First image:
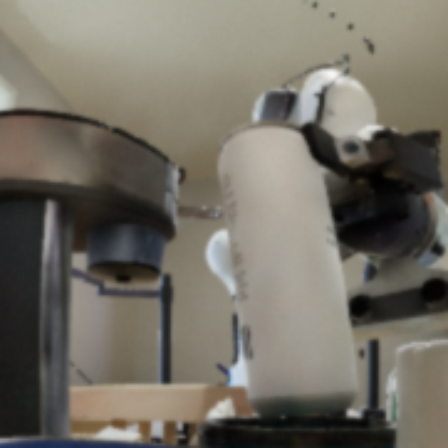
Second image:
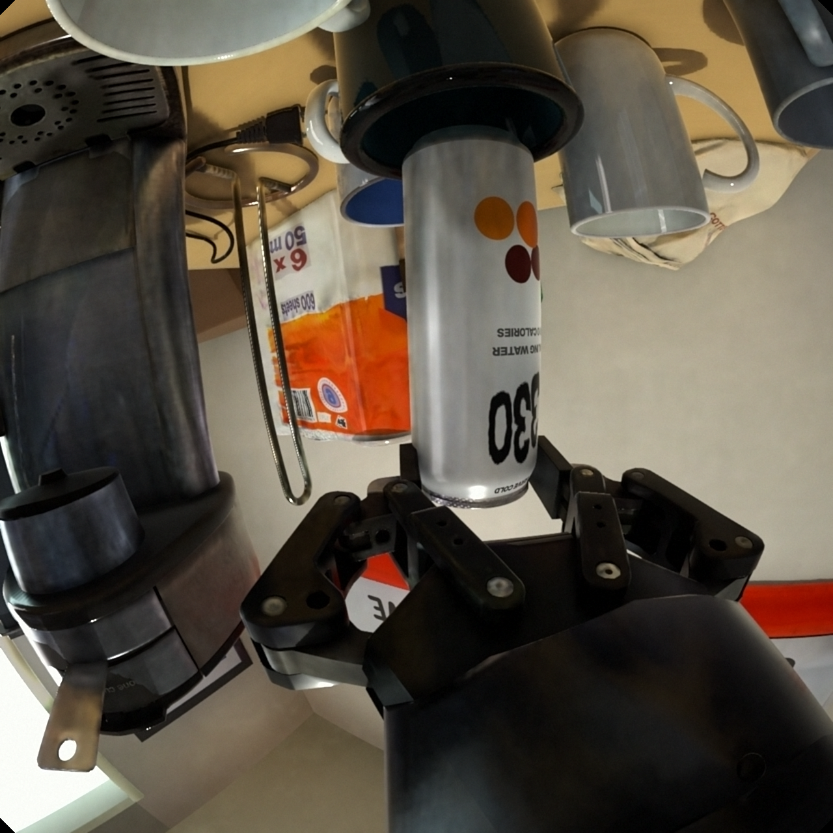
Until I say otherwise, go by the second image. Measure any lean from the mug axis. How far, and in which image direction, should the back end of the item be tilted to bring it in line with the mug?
6° to the right
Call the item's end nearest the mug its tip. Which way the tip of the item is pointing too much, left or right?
It points too much to the right.
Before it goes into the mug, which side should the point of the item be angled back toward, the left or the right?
It should be angled back toward the left.
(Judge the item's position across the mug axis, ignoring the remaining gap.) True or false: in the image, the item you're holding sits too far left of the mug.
False
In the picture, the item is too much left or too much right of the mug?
Too much right
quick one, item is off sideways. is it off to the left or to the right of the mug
to the right
